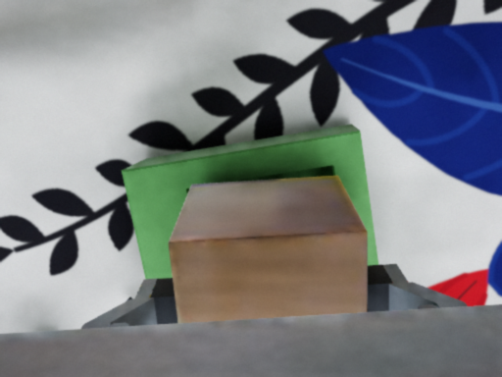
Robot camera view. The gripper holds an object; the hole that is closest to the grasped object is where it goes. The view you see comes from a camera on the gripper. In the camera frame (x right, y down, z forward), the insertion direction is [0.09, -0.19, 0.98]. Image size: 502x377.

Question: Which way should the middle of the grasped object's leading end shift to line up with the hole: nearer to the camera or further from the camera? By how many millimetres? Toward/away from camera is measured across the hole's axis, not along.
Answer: further, 3 mm
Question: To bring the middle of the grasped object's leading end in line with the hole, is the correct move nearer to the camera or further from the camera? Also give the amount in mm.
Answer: further, 3 mm
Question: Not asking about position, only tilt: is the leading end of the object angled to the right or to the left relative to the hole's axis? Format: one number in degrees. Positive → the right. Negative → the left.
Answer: -6
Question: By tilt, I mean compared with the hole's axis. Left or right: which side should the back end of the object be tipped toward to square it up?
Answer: Left
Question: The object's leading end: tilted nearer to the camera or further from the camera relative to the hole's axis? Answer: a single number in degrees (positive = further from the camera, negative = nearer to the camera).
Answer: -6
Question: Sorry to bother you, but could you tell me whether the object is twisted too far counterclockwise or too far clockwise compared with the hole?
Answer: Clockwise
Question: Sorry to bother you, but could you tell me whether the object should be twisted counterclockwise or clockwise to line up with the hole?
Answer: Counterclockwise
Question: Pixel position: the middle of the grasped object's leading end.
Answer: (268,247)
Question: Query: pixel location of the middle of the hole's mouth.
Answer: (271,248)
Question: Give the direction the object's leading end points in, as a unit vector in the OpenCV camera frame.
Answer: [0.01, -0.31, 0.95]
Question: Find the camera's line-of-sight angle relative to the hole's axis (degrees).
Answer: 18°
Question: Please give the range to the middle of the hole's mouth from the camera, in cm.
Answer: 22.5 cm
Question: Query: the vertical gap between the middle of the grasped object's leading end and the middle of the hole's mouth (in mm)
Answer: 6 mm
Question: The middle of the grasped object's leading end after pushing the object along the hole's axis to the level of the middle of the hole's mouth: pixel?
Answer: (269,242)
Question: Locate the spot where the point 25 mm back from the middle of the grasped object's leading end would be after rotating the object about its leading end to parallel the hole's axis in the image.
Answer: (264,267)
